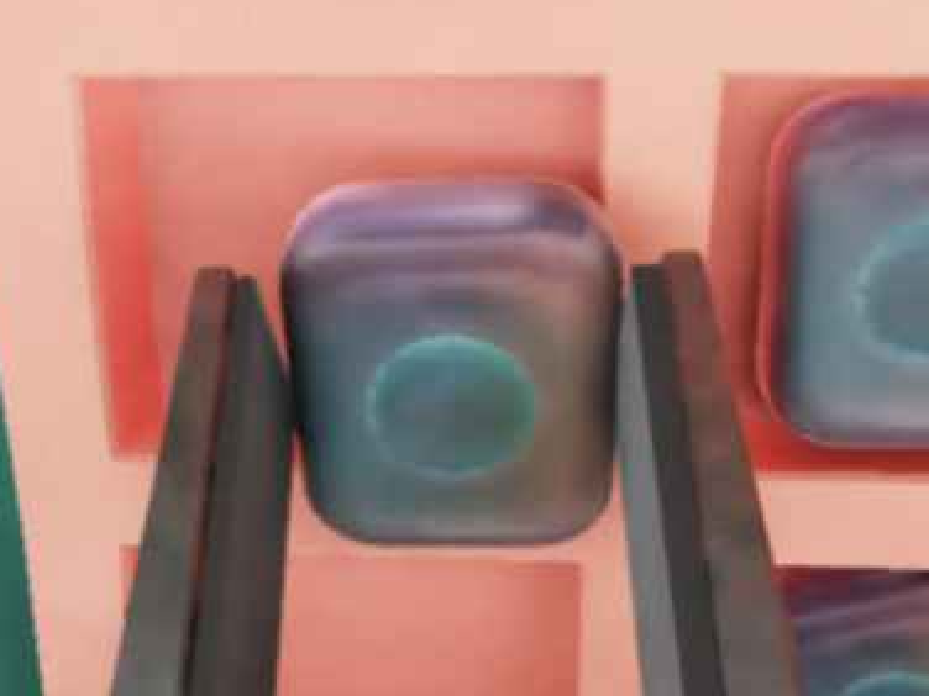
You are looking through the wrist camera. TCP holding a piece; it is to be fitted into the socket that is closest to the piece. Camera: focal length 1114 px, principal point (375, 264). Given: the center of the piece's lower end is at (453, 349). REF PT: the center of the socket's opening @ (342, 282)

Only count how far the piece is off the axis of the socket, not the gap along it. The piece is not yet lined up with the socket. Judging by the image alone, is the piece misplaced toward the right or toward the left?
Toward the right

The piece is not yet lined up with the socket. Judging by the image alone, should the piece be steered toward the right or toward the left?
Toward the left

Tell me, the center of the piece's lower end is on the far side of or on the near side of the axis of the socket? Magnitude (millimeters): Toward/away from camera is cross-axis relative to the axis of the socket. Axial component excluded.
Far side, 2.5 mm

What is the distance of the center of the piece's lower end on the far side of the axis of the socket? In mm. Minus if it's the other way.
2.5

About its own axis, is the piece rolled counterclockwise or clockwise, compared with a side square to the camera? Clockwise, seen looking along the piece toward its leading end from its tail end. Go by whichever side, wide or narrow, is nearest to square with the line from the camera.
Counterclockwise

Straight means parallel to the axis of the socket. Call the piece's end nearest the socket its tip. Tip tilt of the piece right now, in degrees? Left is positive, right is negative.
+2°

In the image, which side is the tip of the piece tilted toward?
Left

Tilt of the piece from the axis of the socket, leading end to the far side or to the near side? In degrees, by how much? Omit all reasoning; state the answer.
Near side, 11 deg

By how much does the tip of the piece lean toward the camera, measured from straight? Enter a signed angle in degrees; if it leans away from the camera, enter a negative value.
11°

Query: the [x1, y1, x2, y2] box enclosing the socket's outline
[77, 76, 610, 474]

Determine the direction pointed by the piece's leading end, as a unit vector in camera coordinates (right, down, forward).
[0.08, -0.48, 0.87]

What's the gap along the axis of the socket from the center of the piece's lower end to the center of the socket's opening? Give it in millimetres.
10.1 mm

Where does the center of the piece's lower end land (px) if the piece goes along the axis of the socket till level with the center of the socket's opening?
(454, 322)

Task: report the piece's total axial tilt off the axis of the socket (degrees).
12 deg
